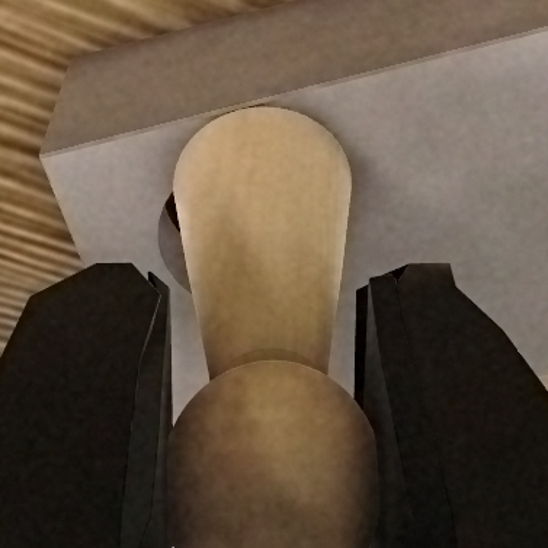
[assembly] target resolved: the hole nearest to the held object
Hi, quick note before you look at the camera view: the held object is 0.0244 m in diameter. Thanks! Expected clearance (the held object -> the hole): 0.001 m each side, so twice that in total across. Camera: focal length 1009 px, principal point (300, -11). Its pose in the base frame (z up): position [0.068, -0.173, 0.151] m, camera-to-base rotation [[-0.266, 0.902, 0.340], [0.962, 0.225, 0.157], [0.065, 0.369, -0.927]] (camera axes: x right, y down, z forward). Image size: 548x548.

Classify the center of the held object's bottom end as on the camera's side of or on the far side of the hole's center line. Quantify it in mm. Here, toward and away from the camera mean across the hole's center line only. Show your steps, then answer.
Leading end at (262, 184), hole at (251, 234)
Gap along the axis ≈ 0.8 mm
Pushed straight in, it lands at (262, 181)
Its miss has a component of 52.2 px towards the camera
Scale that way ≈ 6.07 px/mm
Offset = 52.2 / 6.07 = 8.6 mm
Final answer: 8.6 mm to the camera's side
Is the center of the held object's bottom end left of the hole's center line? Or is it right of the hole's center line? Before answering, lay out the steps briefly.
Leading end at (262, 184), hole at (251, 234)
Gap along the axis ≈ 0.8 mm
Pushed straight in, it lands at (262, 181)
Its miss has a component of 13.1 px right
Scale that way ≈ 7.16 px/mm
Offset = 13.1 / 7.16 = 1.8 mm
Final answer: Right
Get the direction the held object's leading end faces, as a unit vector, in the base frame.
[0.01, 0.02, -1.00]
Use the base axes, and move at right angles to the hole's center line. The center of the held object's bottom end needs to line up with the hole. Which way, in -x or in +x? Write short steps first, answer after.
Move right ≈ -1.8 mm, along [-0.29, 0.96, 0.00]
Move away from the camera ≈ 8.6 mm, along [0.96, 0.29, 0.00]
x: -1.8 × -0.29 + 8.6 × 0.96 = 8.8 mm
Final answer: +x
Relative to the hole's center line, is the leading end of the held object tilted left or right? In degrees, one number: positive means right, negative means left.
+1
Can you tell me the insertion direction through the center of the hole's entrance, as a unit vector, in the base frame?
[0.00, 0.00, -1.00]
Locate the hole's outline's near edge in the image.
(247, 153)
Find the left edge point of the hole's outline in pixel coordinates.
(157, 240)
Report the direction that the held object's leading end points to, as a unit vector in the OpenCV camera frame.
[-0.05, -0.36, 0.93]
